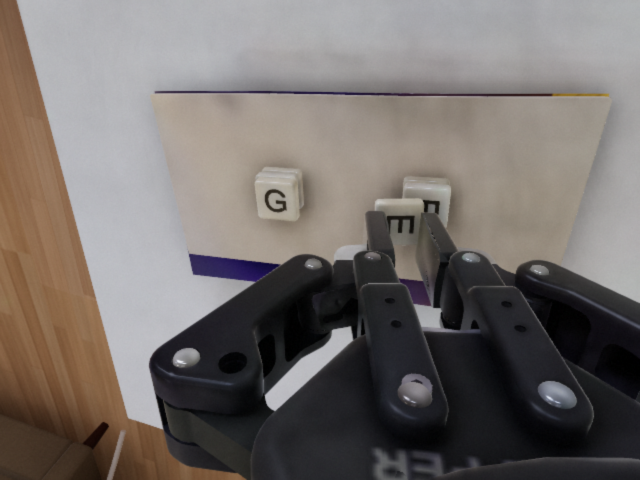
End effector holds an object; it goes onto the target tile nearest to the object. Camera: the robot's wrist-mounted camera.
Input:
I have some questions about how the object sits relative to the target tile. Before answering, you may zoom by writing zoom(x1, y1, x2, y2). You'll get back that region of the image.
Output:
zoom(340, 130, 510, 300)
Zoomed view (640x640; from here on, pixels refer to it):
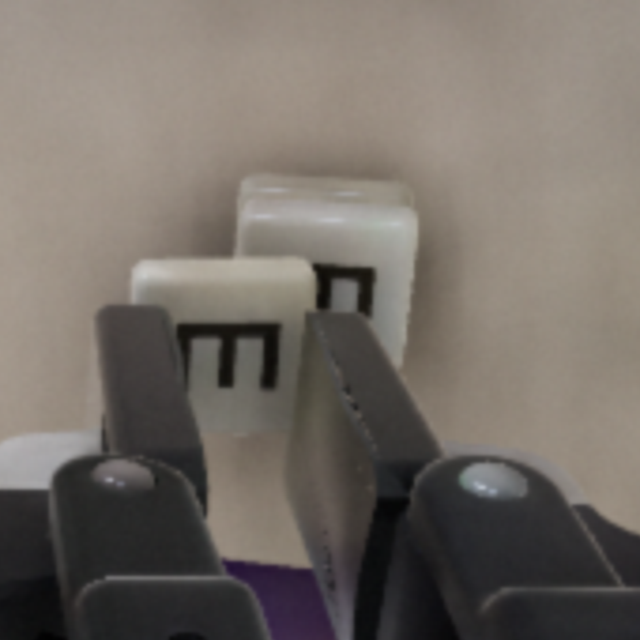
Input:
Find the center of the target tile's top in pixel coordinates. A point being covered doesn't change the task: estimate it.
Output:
(321, 296)
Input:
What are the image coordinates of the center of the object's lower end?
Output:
(216, 339)
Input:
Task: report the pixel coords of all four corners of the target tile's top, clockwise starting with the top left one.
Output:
(239, 211), (420, 223), (401, 378), (230, 364)
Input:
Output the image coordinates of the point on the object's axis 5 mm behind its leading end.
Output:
(222, 357)
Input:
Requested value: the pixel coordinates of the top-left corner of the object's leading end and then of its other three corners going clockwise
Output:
(131, 258), (311, 256), (298, 417), (126, 418)
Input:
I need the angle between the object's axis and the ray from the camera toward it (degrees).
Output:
25 degrees
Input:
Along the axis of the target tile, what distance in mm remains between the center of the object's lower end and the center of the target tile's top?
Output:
10 mm
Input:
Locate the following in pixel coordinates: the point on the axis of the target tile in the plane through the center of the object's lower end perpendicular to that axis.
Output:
(316, 336)
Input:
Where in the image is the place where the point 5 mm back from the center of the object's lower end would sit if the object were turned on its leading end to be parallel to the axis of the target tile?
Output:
(211, 360)
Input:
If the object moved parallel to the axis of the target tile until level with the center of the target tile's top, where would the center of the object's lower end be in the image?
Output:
(226, 300)
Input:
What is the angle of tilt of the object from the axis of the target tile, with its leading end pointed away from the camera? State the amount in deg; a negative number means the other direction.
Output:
6
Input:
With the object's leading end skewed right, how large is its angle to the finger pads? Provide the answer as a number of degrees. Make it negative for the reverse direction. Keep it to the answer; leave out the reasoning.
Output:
0
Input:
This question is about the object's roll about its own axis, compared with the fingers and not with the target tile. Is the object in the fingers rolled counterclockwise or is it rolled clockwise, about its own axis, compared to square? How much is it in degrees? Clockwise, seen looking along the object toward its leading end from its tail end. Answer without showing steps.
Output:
Counterclockwise, 2 degrees
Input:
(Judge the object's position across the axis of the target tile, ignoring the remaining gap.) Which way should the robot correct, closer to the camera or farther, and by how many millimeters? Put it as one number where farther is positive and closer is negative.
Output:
-2 mm
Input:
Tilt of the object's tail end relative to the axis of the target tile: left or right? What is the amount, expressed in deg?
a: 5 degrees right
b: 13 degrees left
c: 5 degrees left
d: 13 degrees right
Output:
d
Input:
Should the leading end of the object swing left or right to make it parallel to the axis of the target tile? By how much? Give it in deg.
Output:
Right, 13 degrees
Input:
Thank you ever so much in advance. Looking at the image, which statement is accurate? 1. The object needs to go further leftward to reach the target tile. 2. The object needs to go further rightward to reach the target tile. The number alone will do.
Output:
2
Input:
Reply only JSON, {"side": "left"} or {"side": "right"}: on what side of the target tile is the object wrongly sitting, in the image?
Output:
{"side": "left"}
